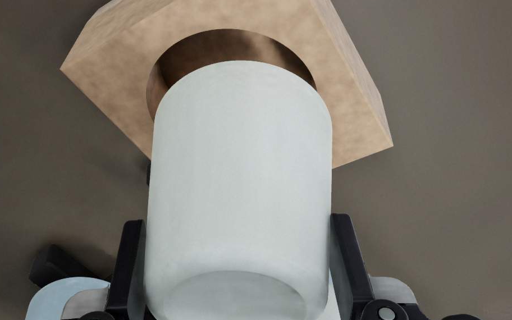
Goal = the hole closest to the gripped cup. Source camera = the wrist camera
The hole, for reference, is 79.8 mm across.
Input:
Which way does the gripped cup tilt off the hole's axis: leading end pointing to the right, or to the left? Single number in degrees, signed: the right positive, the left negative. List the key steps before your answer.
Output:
Leading end at (242, 135)
50 mm back along its center line: (238, 227)
If it were straight, that would be at (235, 227)
The difference has a component of 3.0 px to the right
At about 2.81 px/mm, that's 3.0 / 2.81 = 1.1 mm
Its rear end leans asin(1.1 / 50) = 1° that way, so its leading end points to the left
So: -1
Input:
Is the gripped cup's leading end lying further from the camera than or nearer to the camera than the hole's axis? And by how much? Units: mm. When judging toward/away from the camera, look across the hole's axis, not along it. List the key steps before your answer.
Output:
Leading end at (242, 135), hole at (231, 105)
Gap along the axis ≈ 22.0 mm
Pushed straight in, it lands at (245, 104)
Its miss has a component of 2.5 px nearer to the camera
Scale that way ≈ 1.7 px/mm
Offset = 2.5 / 1.7 = 1.5 mm
So: 1.5 mm nearer
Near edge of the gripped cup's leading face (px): (251, 60)
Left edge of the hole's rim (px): (146, 97)
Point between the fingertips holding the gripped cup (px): (237, 225)
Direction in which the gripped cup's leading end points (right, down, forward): [0.03, -0.66, 0.75]
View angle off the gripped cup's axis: 41 deg
